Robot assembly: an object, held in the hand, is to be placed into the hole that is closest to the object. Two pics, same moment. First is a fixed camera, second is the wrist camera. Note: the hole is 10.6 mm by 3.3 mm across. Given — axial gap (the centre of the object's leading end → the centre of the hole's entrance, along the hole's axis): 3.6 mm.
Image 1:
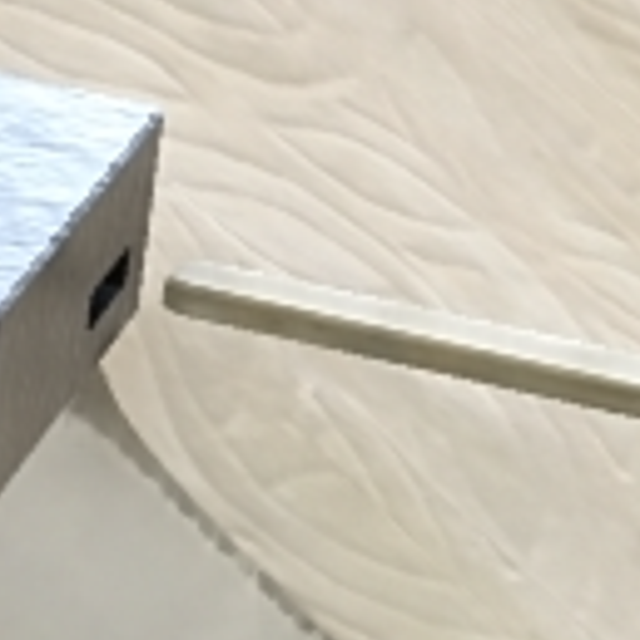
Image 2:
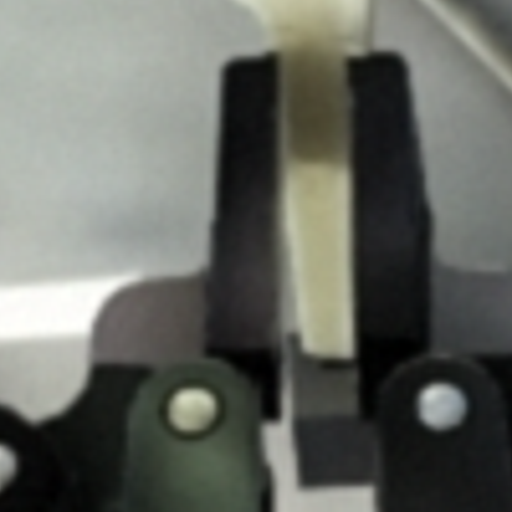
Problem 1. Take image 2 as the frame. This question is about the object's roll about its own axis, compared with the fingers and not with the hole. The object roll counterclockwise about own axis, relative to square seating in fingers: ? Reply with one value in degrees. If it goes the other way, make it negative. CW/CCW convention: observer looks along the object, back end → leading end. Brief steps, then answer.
Across its leading end, its midline runs from (304, 348) to (356, 354)
Square in the fingers, that would run from (304, 352) to (356, 351)
So it's rolled about 8° clockwise
Final answer: -8
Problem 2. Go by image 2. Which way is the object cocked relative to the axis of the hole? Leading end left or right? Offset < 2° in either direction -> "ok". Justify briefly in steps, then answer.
Leading end at (330, 351)
50 mm back along its center line: (325, 188)
If it were straight, that would be at (324, 188)
The difference has a component of 0.8 px right
At about 7.62 px/mm, that's 0.8 / 7.62 = 0.1 mm
Its back end leans asin(0.1 / 50) = 0° that way
Final answer: ok
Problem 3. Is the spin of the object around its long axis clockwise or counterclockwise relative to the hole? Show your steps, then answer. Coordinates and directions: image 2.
Across its leading end, its midline runs from (304, 348) to (356, 354)
Matched to the hole, that would run from (304, 353) to (356, 350)
So it's rolled about 10° clockwise
Final answer: clockwise
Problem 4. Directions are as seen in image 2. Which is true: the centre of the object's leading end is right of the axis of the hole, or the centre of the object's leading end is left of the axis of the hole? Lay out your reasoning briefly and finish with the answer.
Leading end at (330, 351), hole at (351, 360)
Gap along the axis ≈ 3.6 mm
Pushed straight in, it lands at (330, 360)
Its miss has a component of 20.8 px left
Scale that way ≈ 5.94 px/mm
Offset = 20.8 / 5.94 = 3.5 mm
Final answer: left
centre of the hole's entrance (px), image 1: (108, 288)
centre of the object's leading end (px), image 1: (170, 283)
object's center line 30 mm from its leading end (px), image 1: (576, 373)
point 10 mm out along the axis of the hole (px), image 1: (243, 318)
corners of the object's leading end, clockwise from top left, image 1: (158, 277), (187, 255), (181, 288), (152, 311)
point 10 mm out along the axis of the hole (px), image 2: (351, 334)
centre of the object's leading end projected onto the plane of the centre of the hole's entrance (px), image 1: (121, 272)
